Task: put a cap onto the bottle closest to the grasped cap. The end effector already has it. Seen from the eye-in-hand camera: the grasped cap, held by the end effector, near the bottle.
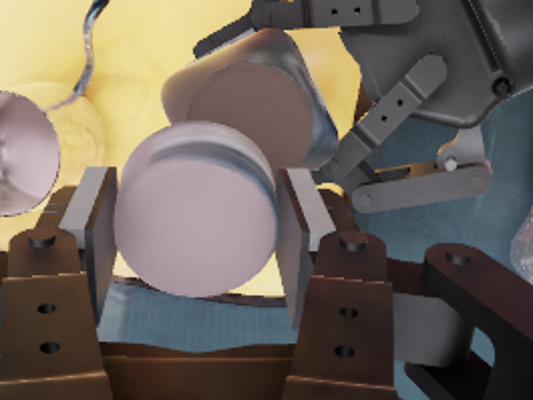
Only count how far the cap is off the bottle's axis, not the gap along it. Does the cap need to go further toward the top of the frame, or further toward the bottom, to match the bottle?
Further toward the top
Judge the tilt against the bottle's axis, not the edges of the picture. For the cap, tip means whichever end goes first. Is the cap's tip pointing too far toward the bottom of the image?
No
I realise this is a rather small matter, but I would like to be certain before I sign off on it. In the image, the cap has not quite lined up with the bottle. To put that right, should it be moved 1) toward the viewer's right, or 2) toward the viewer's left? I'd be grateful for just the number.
1
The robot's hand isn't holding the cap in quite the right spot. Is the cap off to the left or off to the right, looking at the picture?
It's off to the left.
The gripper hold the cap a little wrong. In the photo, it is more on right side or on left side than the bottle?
Left side
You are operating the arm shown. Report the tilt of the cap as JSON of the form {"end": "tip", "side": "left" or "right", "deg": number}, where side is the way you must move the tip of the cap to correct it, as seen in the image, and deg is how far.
{"end": "tip", "side": "right", "deg": 5}
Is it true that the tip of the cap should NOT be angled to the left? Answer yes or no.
yes
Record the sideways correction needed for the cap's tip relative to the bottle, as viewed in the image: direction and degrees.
Right, 5°
